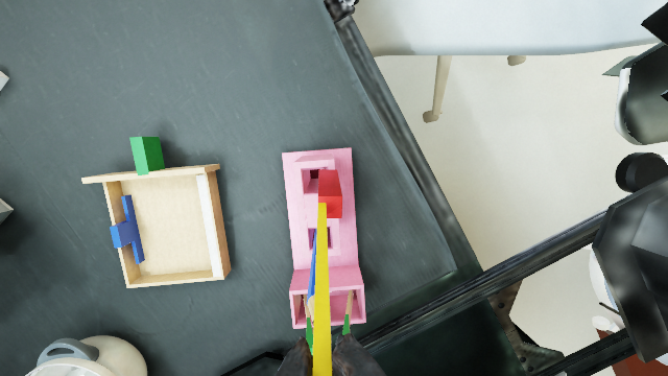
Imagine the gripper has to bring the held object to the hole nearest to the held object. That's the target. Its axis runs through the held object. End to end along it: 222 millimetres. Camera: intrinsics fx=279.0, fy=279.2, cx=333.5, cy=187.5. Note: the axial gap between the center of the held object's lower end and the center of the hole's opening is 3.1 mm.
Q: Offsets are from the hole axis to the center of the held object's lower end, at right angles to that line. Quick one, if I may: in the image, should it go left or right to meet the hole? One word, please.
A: left

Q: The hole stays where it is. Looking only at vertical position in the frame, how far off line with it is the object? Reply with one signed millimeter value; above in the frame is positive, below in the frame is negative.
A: +2.7 mm

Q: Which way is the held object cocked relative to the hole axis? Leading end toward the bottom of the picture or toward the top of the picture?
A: Up

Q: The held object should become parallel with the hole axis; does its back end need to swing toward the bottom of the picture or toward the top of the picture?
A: Up

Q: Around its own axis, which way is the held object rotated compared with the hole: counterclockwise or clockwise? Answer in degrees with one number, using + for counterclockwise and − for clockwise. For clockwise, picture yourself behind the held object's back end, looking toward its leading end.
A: -5.3

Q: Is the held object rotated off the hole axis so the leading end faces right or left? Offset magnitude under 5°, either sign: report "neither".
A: neither

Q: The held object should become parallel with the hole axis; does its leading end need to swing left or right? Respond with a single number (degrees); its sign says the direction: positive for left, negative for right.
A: -0.7
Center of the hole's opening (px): (315, 181)
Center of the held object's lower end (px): (328, 178)
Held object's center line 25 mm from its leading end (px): (328, 188)
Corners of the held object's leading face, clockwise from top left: (318, 169), (337, 169), (337, 187), (318, 186)
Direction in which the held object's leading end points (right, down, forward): [-0.04, -0.33, 0.94]
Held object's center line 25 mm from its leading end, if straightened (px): (328, 183)
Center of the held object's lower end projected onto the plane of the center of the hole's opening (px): (328, 177)
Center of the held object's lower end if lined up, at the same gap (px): (315, 181)
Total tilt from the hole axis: 9.4°
